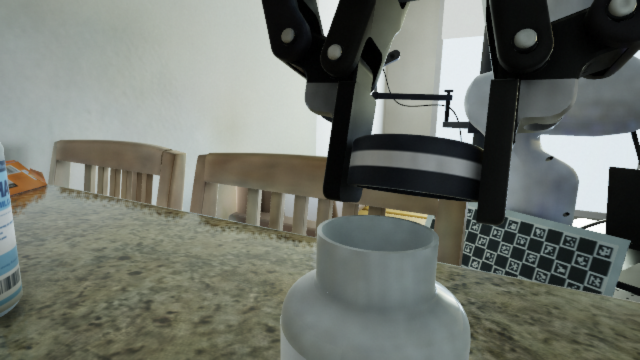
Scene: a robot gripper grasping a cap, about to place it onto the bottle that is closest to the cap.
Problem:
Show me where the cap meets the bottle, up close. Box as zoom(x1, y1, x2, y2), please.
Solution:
zoom(260, 40, 580, 360)
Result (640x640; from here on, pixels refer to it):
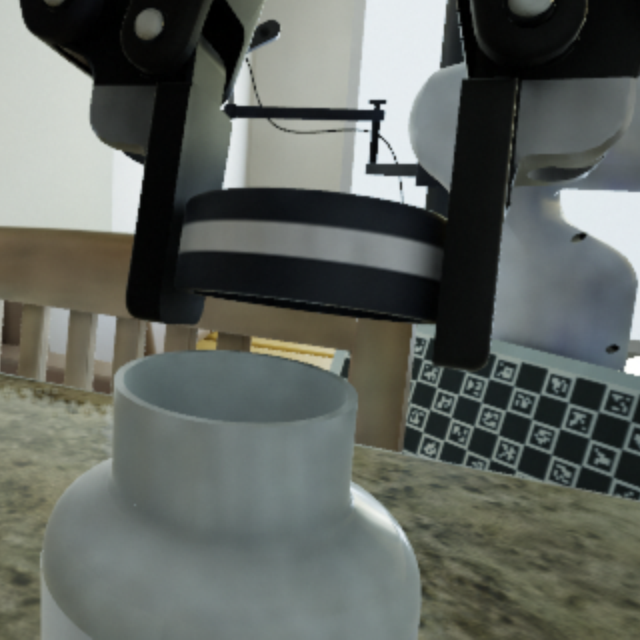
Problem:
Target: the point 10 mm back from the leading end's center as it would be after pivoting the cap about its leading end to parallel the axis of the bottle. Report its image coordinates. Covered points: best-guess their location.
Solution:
(306, 242)
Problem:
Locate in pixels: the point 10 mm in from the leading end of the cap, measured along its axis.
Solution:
(310, 242)
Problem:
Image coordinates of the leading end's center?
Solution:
(302, 306)
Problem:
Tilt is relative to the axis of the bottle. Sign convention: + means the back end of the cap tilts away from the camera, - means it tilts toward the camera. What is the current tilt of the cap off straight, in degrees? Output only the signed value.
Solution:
+13
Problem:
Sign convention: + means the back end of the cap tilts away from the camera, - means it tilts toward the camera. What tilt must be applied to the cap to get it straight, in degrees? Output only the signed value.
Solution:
-13
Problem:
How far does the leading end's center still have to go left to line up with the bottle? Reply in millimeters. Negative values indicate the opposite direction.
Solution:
9.0
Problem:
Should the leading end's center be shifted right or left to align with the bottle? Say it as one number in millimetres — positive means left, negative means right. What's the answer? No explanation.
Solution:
9.0
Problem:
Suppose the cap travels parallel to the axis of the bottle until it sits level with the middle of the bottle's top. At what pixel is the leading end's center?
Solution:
(299, 352)
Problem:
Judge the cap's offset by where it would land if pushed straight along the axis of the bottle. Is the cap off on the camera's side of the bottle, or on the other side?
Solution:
the other side
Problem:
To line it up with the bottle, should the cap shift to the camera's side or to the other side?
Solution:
the camera's side
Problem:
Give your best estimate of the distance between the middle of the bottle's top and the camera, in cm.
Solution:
9.3 cm
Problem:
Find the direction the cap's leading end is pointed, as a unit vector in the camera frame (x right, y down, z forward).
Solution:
[-0.14, 0.99, -0.04]
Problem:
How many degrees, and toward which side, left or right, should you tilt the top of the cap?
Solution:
4 degrees, left
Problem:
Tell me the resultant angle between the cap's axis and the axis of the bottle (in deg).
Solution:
14
